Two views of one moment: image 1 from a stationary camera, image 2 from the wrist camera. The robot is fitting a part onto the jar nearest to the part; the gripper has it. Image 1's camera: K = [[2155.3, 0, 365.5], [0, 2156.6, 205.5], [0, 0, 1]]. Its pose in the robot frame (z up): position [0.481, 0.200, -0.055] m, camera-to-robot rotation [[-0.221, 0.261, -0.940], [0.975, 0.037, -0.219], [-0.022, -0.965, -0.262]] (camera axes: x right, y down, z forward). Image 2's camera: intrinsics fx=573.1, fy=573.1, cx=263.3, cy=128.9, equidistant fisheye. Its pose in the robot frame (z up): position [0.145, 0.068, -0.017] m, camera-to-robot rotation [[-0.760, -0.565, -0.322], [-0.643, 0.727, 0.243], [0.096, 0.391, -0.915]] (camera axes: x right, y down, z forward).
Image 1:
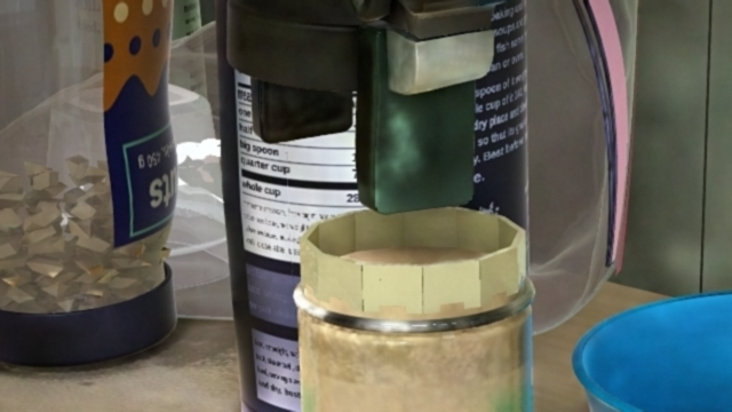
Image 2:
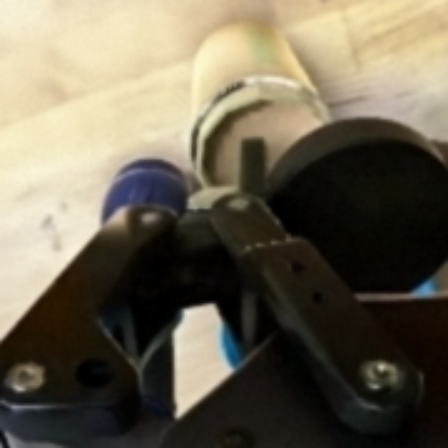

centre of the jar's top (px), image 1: [412, 234]
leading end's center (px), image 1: [352, 61]
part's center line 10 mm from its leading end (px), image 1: [353, 12]
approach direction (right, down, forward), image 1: [0.02, 0.96, 0.26]
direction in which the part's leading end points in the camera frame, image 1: [-0.02, 0.95, 0.32]
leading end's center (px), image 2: [357, 205]
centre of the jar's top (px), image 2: [268, 162]
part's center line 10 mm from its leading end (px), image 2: [364, 226]
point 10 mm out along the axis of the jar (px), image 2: [271, 178]
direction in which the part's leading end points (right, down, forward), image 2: [-0.02, -0.40, 0.92]
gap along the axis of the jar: 31.5 mm
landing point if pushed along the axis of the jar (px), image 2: [333, 153]
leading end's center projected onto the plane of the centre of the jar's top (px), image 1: [355, 213]
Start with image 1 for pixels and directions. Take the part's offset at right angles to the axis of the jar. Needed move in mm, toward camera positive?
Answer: 16.8 mm
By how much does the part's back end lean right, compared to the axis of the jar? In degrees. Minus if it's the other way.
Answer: +2
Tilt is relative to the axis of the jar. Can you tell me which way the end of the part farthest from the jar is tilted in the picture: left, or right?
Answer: Right
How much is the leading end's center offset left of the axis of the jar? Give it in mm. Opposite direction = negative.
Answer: +11.2
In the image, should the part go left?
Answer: No
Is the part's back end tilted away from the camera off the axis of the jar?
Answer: no
